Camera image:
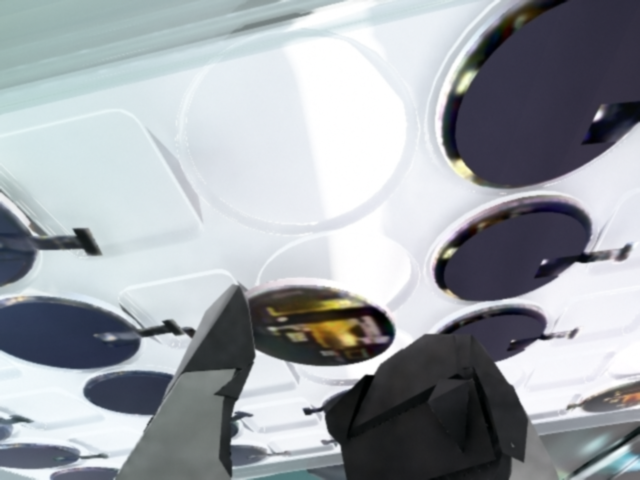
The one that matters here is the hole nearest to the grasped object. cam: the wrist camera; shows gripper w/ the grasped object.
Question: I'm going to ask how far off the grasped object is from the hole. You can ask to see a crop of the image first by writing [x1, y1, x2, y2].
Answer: [90, 110, 450, 470]
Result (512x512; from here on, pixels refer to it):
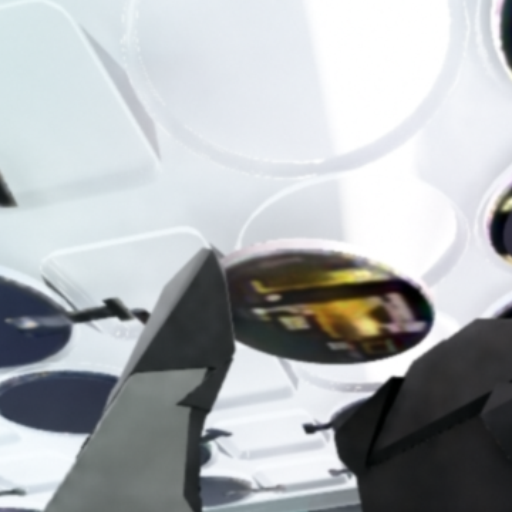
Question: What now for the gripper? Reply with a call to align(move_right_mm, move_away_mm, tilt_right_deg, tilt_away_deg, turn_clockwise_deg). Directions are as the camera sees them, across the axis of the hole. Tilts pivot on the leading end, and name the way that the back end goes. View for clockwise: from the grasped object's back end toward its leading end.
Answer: align(8.0, 1.3, 10, -1, 0)
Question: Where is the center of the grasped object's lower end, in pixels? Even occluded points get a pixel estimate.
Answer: (318, 303)
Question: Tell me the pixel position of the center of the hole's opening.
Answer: (351, 255)
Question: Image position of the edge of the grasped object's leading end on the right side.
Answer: (434, 307)
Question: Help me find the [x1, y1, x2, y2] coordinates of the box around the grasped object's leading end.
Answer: [204, 236, 433, 352]
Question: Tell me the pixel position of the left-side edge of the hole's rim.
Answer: (238, 268)
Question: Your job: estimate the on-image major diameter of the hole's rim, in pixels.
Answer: 229 px
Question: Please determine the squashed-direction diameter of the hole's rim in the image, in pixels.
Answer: 132 px
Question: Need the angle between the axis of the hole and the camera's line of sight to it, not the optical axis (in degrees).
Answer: 55.0 degrees
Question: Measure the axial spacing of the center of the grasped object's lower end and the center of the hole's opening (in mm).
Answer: 11.4 mm
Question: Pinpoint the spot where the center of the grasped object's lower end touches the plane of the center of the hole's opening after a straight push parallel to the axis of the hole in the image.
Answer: (314, 256)
